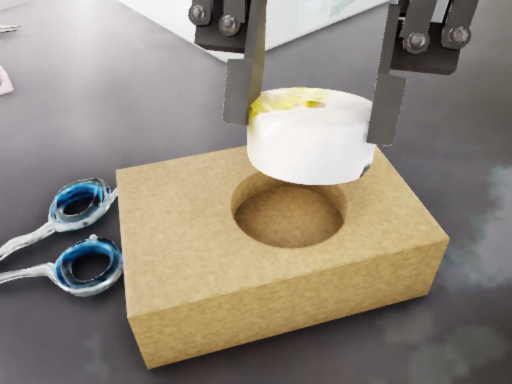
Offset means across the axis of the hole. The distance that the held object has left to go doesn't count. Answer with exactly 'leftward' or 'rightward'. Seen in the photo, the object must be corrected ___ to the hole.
leftward
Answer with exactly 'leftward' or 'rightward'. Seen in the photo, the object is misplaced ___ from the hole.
rightward
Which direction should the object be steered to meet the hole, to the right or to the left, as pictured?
It should be steered to the left.
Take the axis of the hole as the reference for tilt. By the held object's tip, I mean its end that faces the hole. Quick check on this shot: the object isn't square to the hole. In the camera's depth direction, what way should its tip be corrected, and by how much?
Away from the camera, 15°
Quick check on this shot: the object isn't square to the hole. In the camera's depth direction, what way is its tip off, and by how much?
Toward the camera, 15°
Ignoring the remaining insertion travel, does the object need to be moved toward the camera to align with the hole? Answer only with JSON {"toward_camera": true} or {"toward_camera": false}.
{"toward_camera": true}
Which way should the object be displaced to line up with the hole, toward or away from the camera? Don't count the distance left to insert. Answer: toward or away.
toward
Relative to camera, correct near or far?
Near
